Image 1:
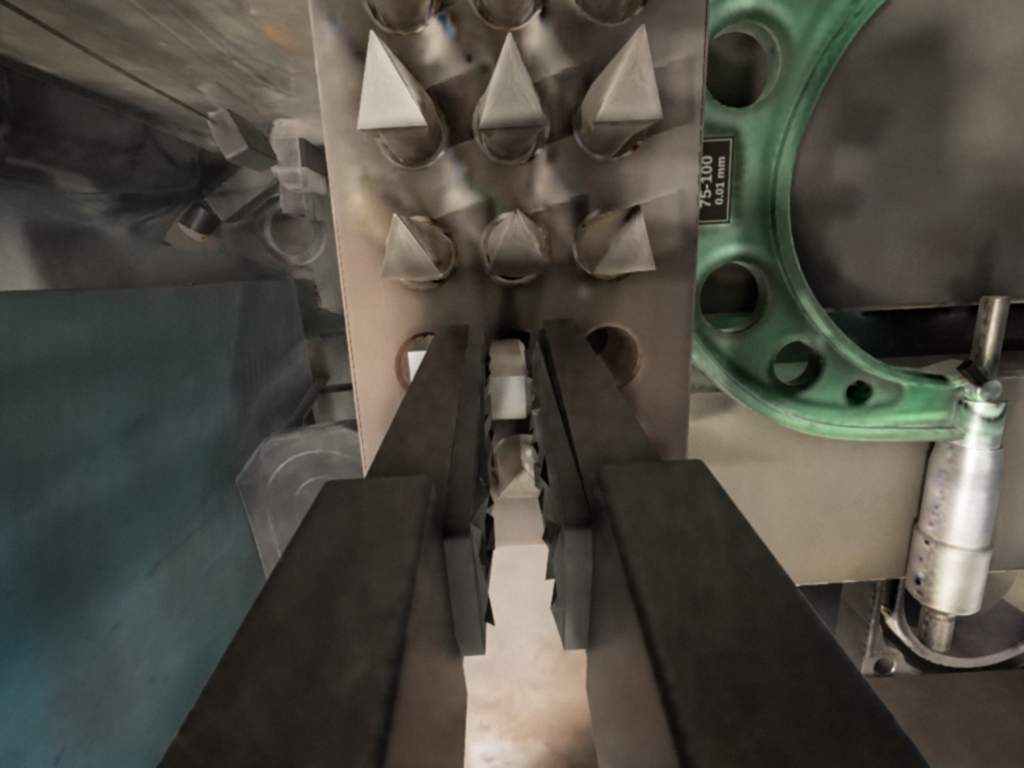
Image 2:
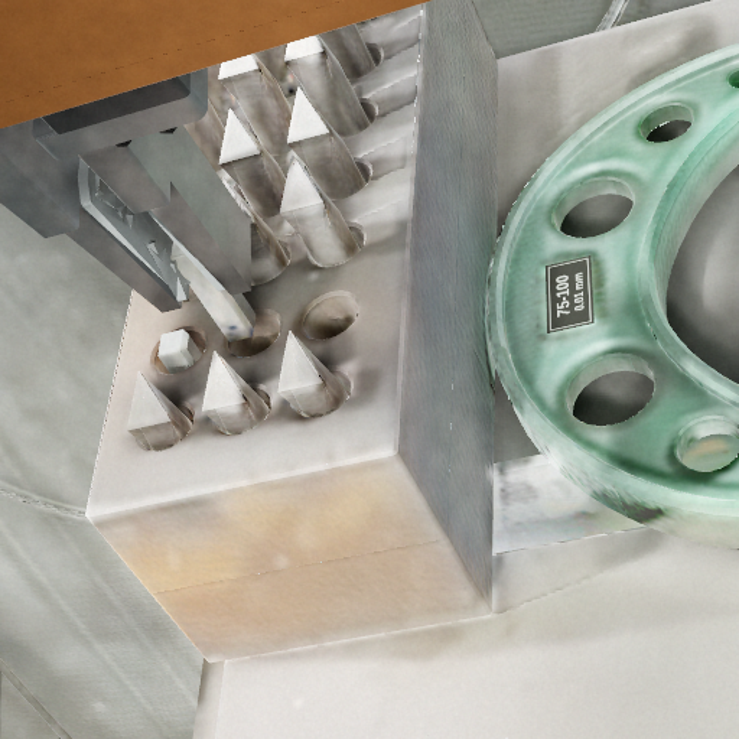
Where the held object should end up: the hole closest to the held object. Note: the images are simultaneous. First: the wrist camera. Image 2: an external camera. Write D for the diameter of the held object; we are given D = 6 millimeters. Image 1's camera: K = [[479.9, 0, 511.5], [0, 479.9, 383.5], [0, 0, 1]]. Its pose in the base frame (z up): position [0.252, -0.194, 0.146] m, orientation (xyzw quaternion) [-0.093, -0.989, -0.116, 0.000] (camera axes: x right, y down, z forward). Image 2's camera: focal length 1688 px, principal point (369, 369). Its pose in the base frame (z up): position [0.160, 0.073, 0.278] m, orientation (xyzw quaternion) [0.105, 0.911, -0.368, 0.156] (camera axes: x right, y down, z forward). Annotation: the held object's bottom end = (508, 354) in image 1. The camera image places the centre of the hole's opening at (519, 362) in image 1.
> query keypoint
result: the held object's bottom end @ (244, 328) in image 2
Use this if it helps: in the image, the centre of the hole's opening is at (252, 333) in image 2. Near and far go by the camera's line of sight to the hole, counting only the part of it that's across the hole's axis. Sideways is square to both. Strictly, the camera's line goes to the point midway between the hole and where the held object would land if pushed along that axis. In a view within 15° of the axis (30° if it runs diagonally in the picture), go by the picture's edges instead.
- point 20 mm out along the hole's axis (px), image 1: (524, 387)
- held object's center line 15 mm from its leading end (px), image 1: (509, 375)
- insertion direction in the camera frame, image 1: [-0.02, -0.23, 0.97]
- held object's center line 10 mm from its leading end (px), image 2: (223, 297)
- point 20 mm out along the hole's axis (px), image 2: (211, 266)
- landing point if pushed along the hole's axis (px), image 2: (244, 329)
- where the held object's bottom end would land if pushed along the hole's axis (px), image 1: (508, 354)
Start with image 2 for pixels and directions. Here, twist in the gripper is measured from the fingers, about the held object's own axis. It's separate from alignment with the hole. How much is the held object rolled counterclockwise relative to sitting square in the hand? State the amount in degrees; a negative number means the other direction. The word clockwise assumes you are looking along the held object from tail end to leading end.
-1
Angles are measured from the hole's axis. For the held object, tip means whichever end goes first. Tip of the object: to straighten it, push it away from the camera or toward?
Toward
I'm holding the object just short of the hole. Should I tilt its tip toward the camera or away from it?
Toward the camera.
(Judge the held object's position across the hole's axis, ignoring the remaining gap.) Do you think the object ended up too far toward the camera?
No
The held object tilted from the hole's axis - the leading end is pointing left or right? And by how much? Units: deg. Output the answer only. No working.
2° right
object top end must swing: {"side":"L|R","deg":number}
{"side":"R","deg":2}
